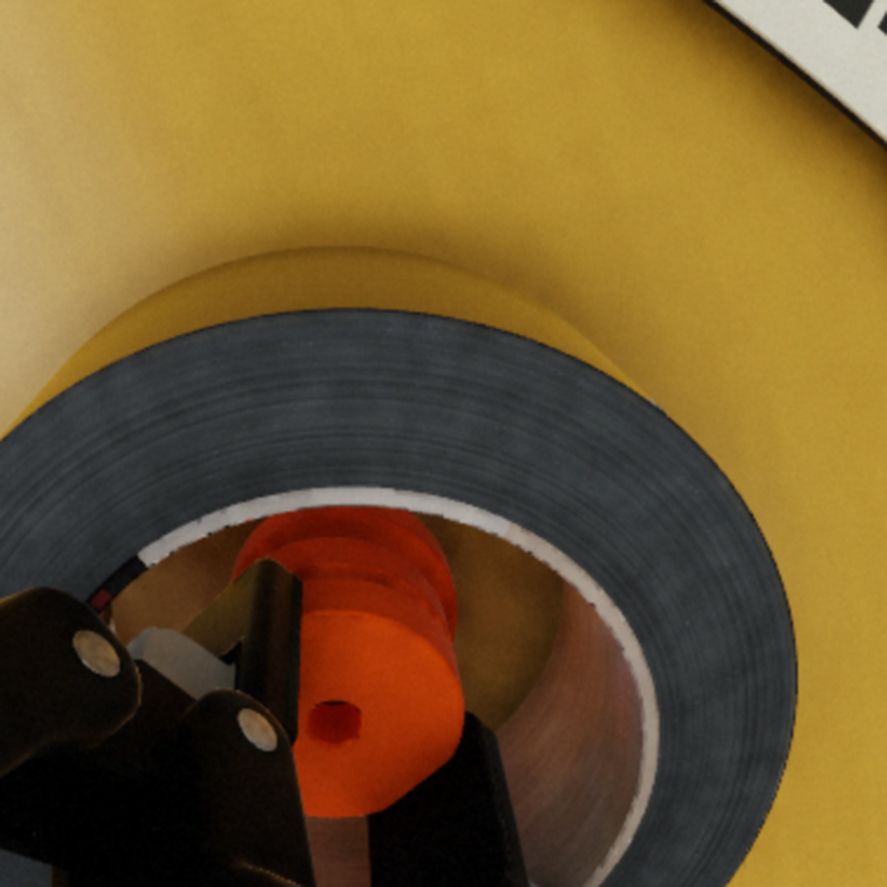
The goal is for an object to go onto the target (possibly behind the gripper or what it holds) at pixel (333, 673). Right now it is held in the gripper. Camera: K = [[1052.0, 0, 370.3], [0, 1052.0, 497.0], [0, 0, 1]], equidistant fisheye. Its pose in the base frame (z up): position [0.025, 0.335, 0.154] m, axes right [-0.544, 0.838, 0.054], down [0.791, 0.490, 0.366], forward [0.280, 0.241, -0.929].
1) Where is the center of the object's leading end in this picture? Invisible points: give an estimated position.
[334, 682]
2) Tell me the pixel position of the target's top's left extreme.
[210, 678]
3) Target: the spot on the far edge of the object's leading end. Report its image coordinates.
[338, 777]
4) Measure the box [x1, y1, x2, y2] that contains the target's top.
[211, 563, 455, 771]
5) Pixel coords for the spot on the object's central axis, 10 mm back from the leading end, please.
[334, 724]
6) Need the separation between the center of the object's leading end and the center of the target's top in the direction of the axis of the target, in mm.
2.6 mm
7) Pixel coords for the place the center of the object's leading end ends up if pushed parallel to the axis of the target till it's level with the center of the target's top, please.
[333, 673]
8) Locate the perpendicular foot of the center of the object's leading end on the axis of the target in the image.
[333, 683]
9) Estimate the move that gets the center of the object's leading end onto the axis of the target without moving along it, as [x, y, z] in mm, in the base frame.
[0.1, 0.0, 0.0]
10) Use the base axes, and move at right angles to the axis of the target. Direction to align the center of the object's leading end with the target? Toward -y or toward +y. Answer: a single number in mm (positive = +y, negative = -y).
0.0
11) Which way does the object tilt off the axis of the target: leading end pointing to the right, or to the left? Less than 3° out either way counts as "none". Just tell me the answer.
none
